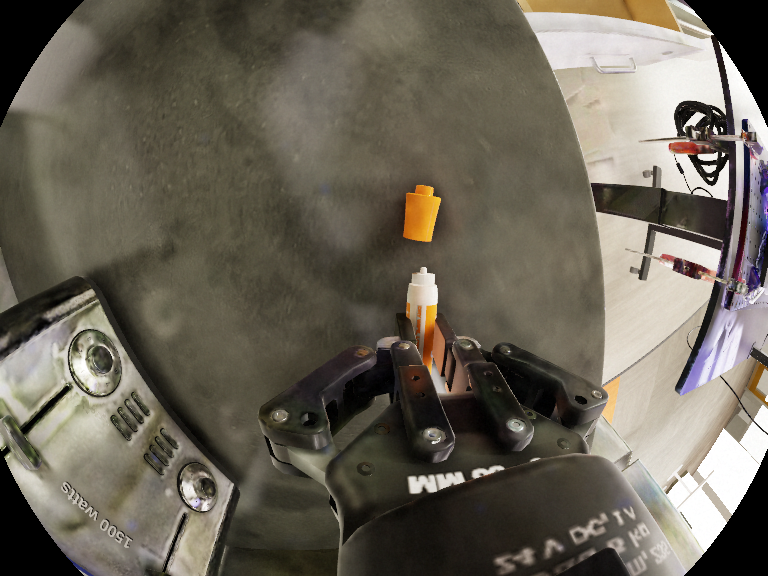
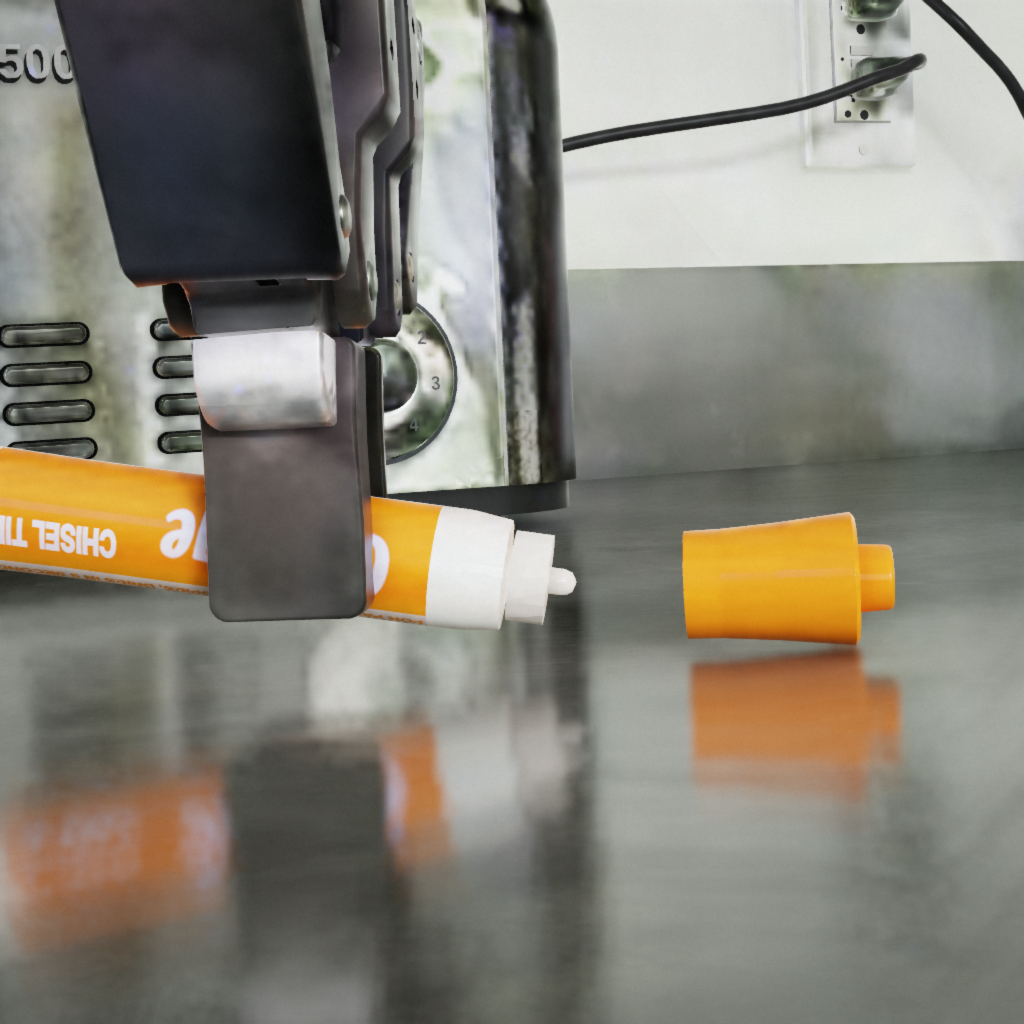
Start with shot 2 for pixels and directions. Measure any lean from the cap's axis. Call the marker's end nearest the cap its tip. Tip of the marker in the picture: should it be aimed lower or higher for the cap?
higher
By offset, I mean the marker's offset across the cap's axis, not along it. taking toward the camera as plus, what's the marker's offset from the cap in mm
+6.2 mm
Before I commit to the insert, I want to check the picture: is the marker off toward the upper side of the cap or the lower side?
It's off toward the upper side in the picture.
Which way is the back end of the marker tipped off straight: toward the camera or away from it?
The back end is tipped toward the camera.
